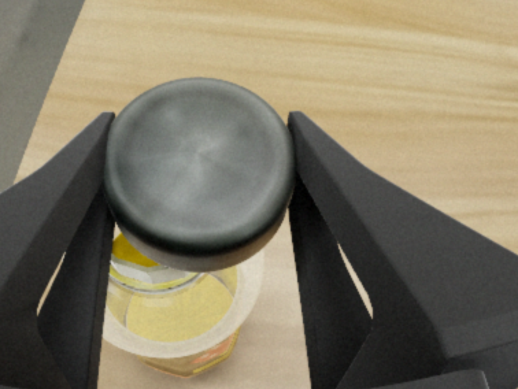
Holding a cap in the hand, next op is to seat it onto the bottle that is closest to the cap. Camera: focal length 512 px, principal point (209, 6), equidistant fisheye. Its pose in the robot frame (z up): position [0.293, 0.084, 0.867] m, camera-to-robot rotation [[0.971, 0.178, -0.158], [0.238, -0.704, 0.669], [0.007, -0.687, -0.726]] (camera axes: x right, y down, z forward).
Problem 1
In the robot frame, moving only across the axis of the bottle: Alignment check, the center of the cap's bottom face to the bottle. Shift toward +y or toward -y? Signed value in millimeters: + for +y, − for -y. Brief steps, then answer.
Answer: Move to the right ≈ -12.4 mm, along [0.92, 0.39, 0.00]
Move away from the viewer ≈ 3.6 mm, along [-0.39, 0.92, 0.00]
y: -12.4 × 0.39 + 3.6 × 0.92 = -1.5 mm
Answer: -1.5
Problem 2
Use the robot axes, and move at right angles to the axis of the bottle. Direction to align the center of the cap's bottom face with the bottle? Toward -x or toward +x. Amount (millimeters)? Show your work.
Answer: Move to the right ≈ -12.4 mm, along [0.92, 0.39, 0.00]
Move away from the viewer ≈ 3.6 mm, along [-0.39, 0.92, 0.00]
x: -12.4 × 0.92 + 3.6 × -0.39 = -12.8 mm
Answer: -x, 12.8 mm
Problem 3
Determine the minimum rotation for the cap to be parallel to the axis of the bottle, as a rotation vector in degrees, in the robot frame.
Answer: [-1, 0, 0]
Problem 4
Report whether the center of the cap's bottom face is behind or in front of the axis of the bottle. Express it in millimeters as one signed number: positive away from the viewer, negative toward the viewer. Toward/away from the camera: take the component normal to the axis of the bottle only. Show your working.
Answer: Leading end at (199, 186), bottle at (151, 208)
Gap along the axis ≈ 19.1 mm
Pushed straight on, it lands at (199, 214)
Its miss has a component of 12.3 px toward the viewer
Scale that way ≈ 3.45 px/mm
Offset = 12.3 / 3.45 = 3.6 mm
Answer: -3.6
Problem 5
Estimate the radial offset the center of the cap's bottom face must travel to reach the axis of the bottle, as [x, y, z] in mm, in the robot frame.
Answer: [-12.8, -1.6, 0.0]
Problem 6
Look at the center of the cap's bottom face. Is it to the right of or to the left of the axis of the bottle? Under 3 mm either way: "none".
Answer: Right
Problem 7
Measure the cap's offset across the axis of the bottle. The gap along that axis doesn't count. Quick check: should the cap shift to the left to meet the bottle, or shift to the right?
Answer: It should shift to the left.
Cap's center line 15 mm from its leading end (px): (197, 158)
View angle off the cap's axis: 23°
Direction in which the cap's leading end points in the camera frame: [0.00, 0.68, 0.73]
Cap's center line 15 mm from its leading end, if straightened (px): (198, 158)
